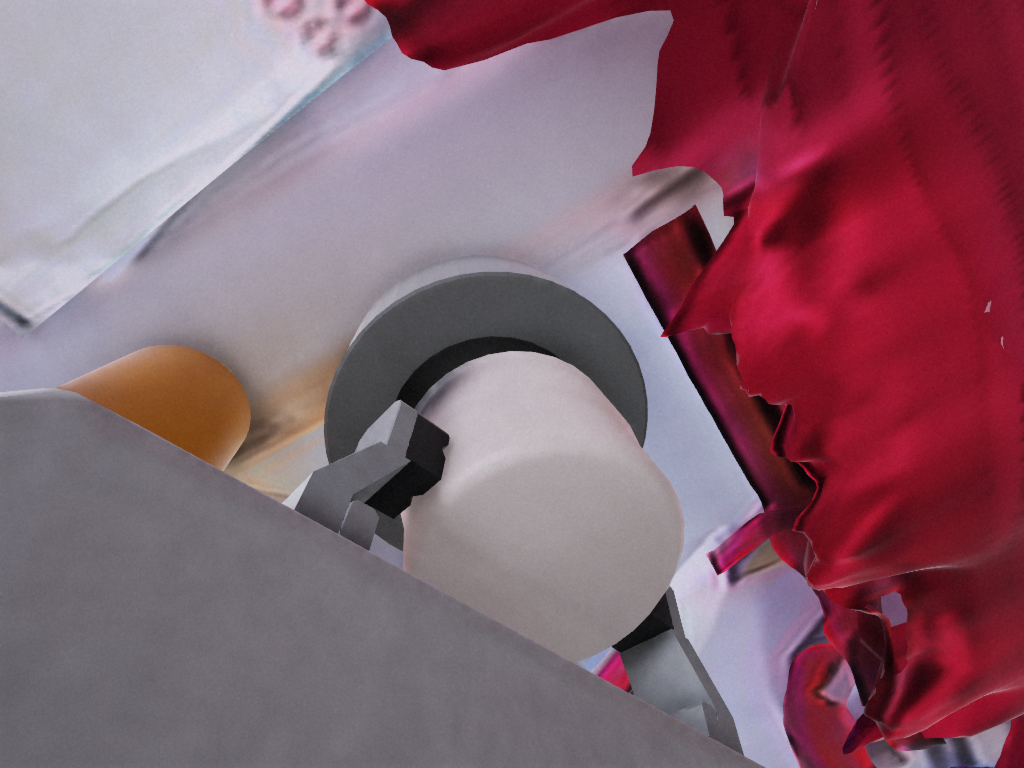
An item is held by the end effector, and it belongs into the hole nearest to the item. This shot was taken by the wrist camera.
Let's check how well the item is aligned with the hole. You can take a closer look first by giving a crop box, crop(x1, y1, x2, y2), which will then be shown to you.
crop(260, 230, 700, 670)
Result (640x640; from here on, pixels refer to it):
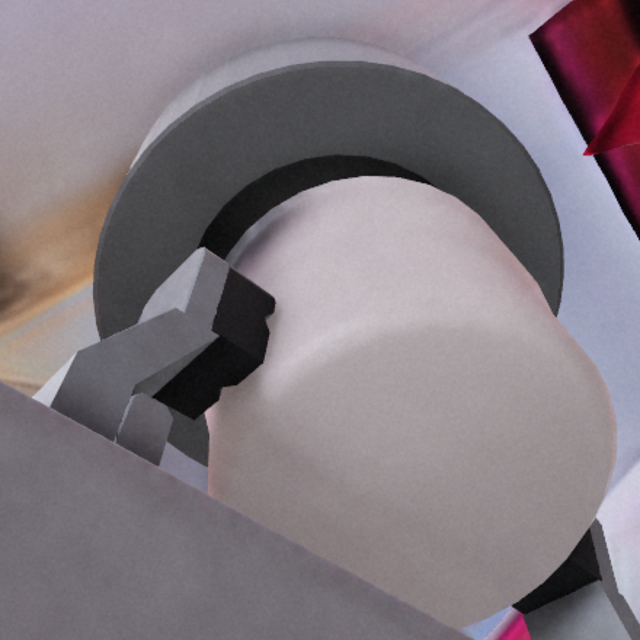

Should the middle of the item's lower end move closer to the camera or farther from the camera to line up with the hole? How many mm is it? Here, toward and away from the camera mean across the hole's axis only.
farther, 1.1 mm

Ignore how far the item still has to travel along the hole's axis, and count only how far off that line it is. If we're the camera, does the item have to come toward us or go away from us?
away from us

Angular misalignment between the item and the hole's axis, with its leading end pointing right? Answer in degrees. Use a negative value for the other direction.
-1

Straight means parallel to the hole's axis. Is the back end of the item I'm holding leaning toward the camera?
No.

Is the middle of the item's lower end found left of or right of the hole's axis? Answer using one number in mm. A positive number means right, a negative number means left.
4.4

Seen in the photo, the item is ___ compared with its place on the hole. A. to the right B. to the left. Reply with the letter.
A
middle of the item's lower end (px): (366, 326)
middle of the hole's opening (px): (339, 299)
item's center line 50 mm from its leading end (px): (418, 475)
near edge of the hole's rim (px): (298, 160)
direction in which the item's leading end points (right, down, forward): [-0.17, -0.37, 0.91]
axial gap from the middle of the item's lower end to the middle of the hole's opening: 19.2 mm
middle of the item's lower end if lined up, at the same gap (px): (348, 336)
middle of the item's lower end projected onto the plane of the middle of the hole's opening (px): (355, 291)
